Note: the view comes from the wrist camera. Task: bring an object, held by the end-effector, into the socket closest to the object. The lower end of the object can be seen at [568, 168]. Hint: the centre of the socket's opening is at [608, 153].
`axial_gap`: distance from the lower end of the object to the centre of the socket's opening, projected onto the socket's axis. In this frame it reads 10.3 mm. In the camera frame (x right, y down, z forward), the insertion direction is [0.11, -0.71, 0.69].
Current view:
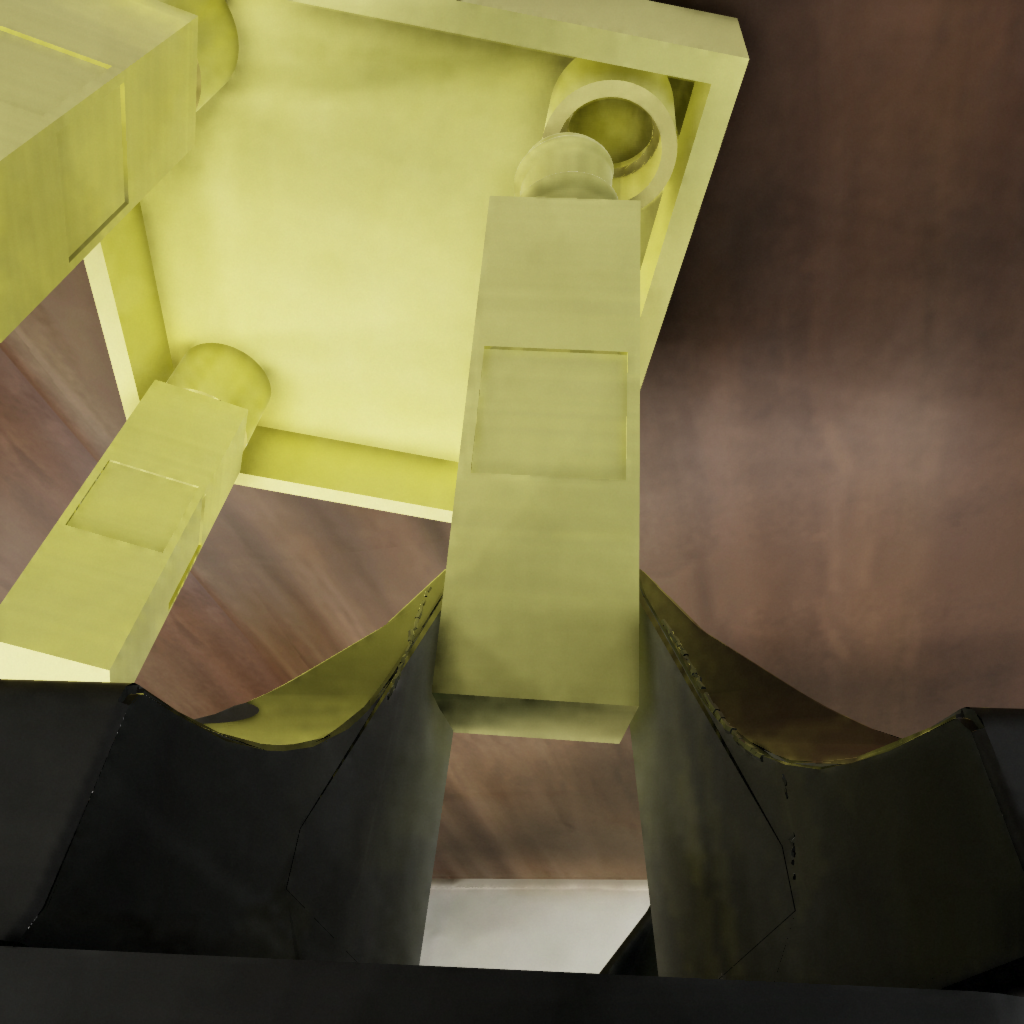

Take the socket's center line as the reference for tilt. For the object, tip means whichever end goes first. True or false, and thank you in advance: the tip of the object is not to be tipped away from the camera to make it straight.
False
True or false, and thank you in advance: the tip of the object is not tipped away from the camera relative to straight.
True
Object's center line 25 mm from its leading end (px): [563, 251]
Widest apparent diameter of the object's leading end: 91 px
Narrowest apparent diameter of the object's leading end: 74 px
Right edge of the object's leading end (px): [613, 170]
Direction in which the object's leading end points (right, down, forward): [0.07, -0.90, 0.44]
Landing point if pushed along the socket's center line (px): [570, 150]
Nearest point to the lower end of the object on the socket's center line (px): [607, 171]
